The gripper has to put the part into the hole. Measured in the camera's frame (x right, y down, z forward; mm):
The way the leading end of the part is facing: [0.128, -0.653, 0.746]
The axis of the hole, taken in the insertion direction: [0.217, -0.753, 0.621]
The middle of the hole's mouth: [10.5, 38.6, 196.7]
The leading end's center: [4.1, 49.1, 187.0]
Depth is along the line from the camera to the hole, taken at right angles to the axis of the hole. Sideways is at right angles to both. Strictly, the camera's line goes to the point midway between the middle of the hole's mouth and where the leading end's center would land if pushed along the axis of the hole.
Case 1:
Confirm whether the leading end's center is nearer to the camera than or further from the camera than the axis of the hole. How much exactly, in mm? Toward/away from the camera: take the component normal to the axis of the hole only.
nearer, 0.5 mm
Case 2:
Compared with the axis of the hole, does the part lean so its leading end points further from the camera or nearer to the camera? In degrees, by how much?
further, 10°
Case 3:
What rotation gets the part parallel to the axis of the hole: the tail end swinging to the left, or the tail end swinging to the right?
left
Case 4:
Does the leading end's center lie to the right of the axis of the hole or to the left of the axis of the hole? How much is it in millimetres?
left, 3.2 mm
